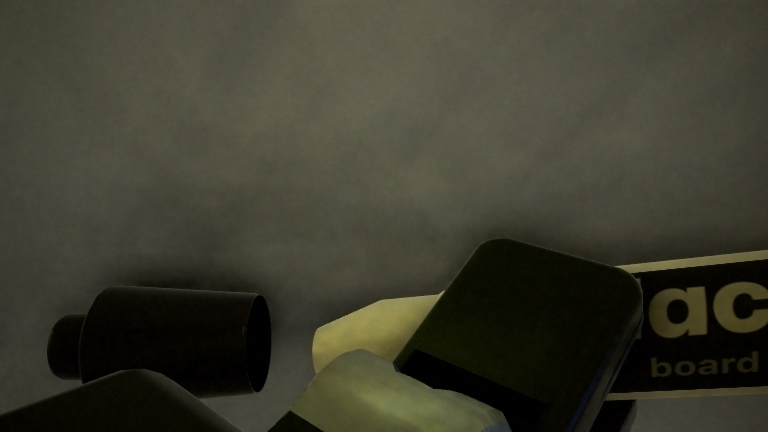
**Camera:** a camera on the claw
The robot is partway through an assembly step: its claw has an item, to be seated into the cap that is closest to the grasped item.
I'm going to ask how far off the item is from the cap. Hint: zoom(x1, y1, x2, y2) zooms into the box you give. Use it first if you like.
zoom(230, 222, 440, 432)
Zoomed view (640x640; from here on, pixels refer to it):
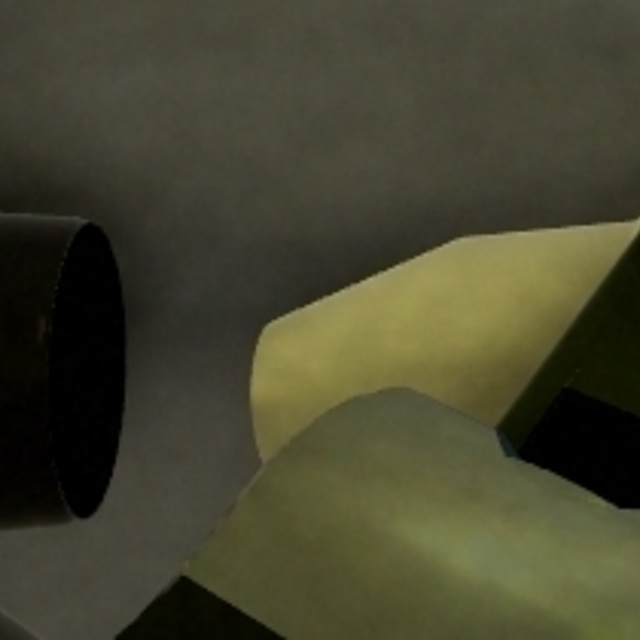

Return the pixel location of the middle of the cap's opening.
[83, 368]

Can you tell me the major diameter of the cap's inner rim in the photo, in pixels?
295 px

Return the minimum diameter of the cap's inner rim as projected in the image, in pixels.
79 px

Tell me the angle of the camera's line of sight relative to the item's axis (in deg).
70 degrees

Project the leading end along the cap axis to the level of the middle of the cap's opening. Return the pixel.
[81, 406]

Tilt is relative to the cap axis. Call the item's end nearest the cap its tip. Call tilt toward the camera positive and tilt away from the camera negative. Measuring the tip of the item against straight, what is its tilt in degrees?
-11°

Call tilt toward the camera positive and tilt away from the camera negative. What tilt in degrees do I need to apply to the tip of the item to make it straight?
+11°

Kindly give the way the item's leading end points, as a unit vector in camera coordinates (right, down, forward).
[-0.97, 0.12, 0.23]

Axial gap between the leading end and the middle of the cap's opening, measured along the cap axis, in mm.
9.9 mm

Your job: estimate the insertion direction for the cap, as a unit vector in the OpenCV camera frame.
[-1.00, 0.03, 0.06]

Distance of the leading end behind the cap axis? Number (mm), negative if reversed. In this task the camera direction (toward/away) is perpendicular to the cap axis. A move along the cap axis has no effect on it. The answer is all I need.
-0.1

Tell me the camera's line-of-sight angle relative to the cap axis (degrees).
75 degrees

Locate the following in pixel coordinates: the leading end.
[280, 402]

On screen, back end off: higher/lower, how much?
Higher, 3°

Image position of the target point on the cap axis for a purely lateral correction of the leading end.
[280, 364]
